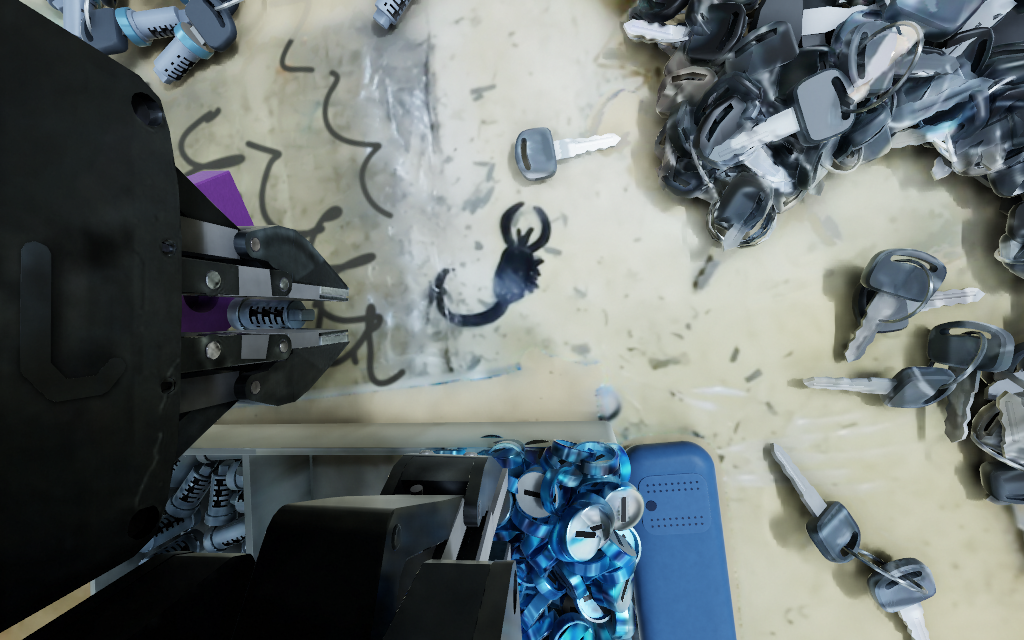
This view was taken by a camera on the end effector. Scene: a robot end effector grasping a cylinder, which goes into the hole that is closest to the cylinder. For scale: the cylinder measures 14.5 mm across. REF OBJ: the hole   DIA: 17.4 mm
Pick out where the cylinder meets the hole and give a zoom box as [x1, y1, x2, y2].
[90, 160, 370, 440]
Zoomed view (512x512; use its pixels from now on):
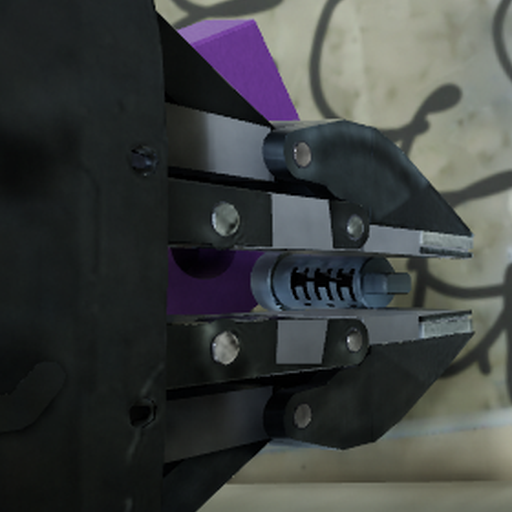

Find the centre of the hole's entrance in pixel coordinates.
(204, 243)

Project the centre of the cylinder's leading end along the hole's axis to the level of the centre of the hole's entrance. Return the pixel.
(186, 278)

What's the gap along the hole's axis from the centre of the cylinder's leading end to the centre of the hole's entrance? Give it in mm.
23 mm

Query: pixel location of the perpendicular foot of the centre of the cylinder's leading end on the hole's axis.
(292, 245)

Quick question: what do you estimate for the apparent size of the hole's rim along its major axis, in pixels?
73 px

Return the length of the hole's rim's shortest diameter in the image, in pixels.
66 px

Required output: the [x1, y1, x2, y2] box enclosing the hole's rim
[170, 206, 236, 279]

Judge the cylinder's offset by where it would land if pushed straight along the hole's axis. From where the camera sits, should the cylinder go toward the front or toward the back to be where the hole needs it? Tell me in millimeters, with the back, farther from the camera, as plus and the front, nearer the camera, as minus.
+5 mm

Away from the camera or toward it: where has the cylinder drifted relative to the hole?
Toward it

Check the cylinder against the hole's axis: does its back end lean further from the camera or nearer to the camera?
nearer

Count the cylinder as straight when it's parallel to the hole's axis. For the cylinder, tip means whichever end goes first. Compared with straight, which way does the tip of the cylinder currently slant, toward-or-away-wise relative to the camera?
Away from the camera

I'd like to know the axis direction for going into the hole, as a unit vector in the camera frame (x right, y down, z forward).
[-0.99, -0.03, 0.12]

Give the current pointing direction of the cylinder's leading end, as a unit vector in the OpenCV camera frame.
[-0.99, -0.02, 0.16]

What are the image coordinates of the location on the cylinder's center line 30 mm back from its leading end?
(395, 283)

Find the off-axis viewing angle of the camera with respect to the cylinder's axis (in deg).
46°
